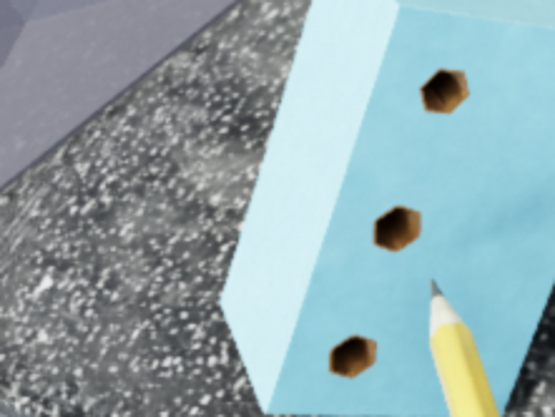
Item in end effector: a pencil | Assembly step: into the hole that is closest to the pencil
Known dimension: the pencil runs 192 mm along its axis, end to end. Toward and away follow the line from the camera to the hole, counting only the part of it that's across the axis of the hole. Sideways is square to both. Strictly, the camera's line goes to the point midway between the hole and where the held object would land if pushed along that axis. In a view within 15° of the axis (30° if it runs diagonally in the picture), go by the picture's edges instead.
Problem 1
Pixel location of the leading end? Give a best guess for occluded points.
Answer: (431, 280)

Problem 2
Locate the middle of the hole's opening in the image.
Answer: (397, 228)

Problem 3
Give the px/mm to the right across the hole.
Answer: 5.8

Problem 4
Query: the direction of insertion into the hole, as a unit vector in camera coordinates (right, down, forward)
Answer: [-0.33, -0.43, 0.84]

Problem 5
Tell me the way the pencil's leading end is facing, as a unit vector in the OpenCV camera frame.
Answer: [-0.18, -0.50, 0.85]

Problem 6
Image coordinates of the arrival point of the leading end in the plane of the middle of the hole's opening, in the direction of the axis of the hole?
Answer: (419, 258)

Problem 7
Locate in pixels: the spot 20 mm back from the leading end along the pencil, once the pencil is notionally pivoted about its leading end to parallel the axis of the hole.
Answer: (474, 351)

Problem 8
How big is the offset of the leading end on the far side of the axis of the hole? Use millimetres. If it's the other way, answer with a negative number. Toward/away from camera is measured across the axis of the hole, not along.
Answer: 8

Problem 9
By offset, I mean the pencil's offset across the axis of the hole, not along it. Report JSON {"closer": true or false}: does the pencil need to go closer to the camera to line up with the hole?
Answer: {"closer": true}

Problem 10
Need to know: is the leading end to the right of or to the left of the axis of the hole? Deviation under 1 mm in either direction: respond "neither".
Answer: neither

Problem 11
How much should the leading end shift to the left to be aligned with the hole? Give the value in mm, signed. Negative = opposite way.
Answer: 1

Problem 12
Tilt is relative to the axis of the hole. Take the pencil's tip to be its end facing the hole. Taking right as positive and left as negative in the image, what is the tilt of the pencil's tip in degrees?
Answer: 9°

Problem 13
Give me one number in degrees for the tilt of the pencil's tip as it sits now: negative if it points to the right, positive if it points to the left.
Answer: -9°
